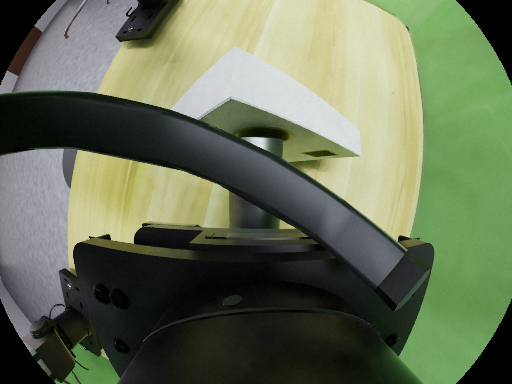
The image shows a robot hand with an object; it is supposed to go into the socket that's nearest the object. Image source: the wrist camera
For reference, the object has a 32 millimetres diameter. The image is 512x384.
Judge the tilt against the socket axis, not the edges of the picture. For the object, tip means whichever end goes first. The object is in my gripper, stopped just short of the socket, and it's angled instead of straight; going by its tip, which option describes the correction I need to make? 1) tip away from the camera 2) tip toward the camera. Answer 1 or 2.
1
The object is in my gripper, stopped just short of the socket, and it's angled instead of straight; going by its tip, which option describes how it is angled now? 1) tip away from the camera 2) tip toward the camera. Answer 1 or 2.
2
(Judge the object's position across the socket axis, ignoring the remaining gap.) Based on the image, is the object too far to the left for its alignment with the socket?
Yes
